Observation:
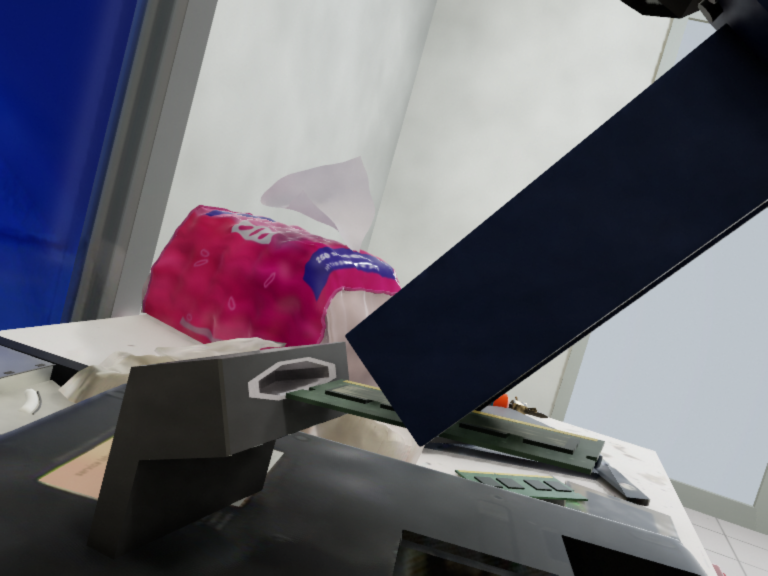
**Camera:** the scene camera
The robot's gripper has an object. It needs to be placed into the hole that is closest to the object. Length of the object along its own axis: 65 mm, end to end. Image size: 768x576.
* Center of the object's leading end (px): (315,387)
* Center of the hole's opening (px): (296,377)
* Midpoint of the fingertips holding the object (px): (418,376)
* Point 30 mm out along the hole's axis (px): (421,367)
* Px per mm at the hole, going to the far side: 2.1
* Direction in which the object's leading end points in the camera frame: [-0.92, -0.17, 0.36]
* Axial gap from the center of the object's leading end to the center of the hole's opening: 1 mm
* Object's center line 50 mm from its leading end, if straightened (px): (527,372)
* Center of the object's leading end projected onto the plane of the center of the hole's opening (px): (311,388)

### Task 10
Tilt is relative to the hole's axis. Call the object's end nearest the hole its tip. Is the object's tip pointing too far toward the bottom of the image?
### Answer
No

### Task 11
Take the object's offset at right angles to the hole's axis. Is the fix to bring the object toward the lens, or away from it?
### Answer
Toward the lens, 7 mm.

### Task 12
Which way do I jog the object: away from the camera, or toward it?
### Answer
toward

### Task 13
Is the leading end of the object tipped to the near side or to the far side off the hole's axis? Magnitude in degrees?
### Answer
Near side, 2°

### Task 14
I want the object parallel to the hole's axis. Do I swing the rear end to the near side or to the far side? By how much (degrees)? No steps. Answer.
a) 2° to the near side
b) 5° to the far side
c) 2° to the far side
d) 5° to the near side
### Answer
a

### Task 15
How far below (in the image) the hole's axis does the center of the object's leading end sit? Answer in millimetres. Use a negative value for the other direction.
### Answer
3
